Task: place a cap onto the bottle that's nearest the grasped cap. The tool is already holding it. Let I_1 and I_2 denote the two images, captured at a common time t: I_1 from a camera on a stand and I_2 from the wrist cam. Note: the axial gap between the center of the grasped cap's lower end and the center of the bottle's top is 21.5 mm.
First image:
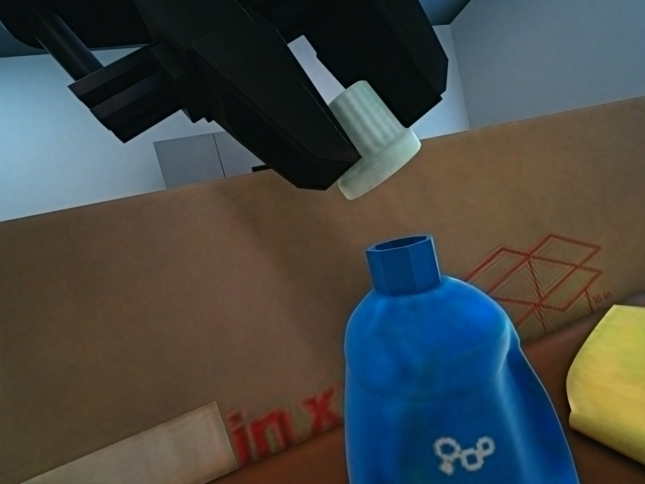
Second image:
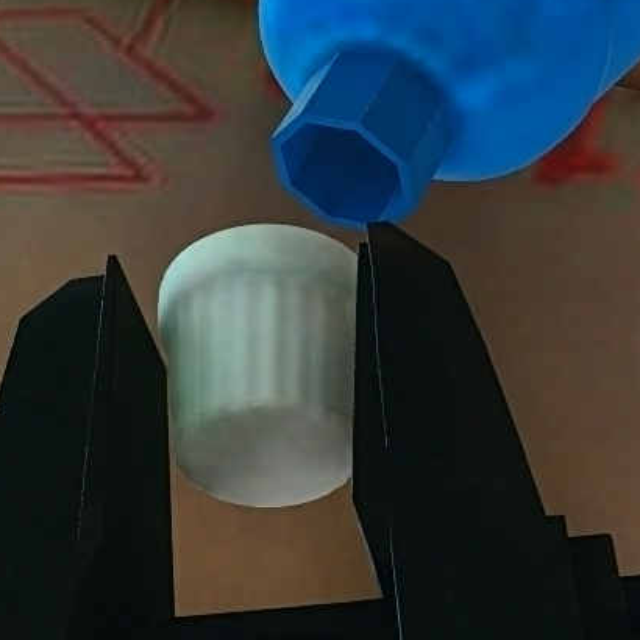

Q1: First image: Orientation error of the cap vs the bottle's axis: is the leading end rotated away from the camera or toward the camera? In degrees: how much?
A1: Away, 15°
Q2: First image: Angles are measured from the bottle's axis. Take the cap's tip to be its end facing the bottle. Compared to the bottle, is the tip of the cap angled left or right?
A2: Right.
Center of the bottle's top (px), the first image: (398, 242)
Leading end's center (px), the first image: (383, 174)
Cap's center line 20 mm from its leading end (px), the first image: (343, 118)
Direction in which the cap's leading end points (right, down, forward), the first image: [0.62, 0.76, 0.19]
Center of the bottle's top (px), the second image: (341, 174)
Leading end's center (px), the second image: (268, 295)
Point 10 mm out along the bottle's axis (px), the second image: (309, 228)
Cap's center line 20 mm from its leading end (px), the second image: (267, 431)
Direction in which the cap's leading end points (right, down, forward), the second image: [0.01, -0.75, 0.66]
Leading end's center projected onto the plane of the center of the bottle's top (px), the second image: (340, 174)
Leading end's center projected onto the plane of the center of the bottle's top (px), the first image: (398, 242)
